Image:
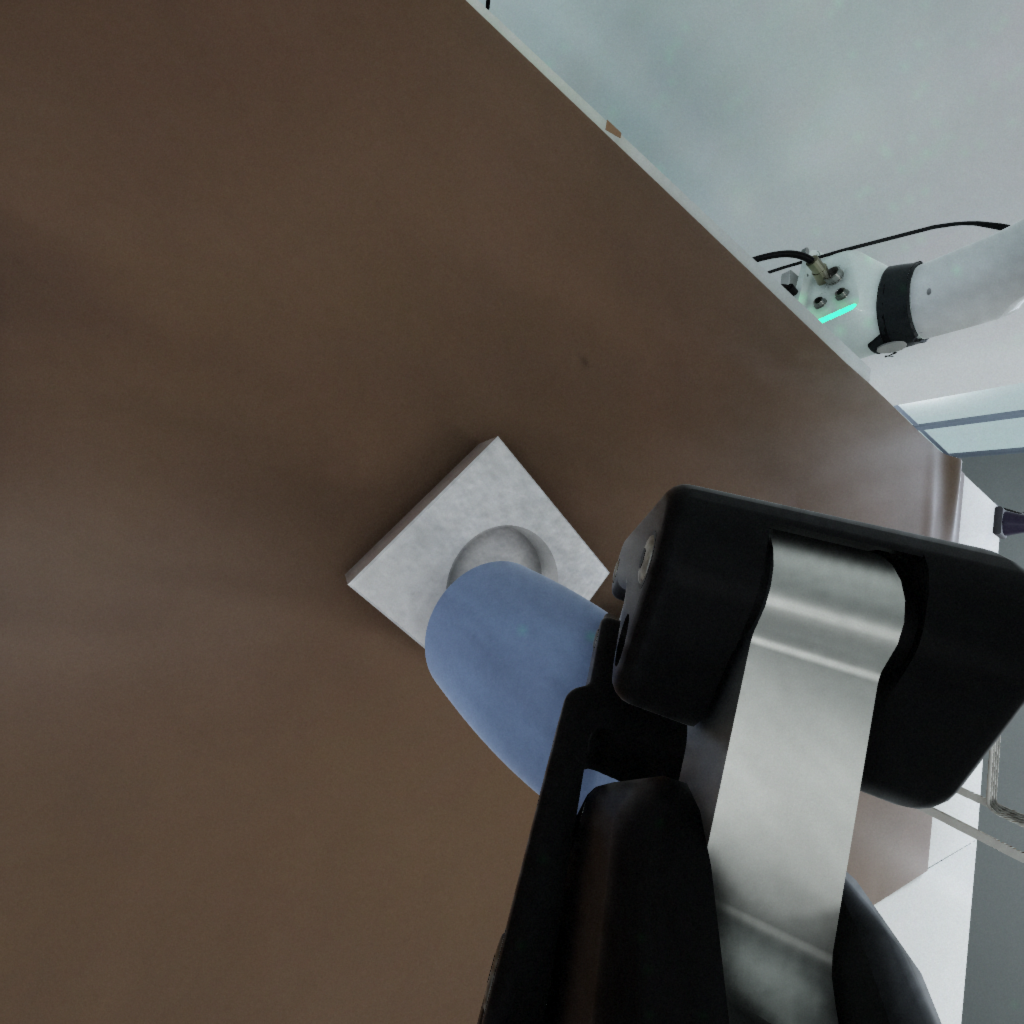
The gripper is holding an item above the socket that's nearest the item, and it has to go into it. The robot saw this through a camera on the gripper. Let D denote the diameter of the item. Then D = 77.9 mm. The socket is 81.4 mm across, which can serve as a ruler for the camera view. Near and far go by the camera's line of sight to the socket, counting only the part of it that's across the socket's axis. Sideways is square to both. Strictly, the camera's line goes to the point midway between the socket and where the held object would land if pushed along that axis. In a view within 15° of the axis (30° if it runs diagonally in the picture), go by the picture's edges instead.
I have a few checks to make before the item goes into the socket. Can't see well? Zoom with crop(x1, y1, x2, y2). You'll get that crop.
crop(290, 470, 580, 760)
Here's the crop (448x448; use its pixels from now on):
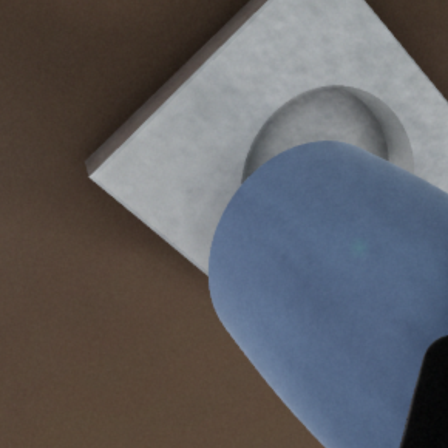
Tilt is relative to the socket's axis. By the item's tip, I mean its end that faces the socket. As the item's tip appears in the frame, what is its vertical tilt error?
Tip tilted up
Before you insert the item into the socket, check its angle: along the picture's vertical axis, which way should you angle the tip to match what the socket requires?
Down
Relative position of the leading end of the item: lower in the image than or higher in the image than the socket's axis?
lower
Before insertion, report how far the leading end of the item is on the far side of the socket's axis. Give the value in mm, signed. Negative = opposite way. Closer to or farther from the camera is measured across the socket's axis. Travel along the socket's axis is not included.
-10.8
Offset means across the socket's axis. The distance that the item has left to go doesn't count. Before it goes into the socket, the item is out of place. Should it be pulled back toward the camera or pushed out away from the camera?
Pushed out
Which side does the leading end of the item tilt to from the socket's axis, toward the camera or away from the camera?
toward
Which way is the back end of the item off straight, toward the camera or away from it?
Away from the camera, by 5°.
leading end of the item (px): (314, 247)
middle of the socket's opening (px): (334, 181)
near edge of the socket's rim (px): (256, 134)
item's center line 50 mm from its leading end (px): (397, 314)
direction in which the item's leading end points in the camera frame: [-0.51, -0.09, 0.86]
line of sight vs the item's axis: 36 degrees
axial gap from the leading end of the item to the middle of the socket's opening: 30.2 mm
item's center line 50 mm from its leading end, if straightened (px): (389, 302)
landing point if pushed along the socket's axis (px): (284, 225)
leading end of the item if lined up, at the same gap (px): (370, 197)
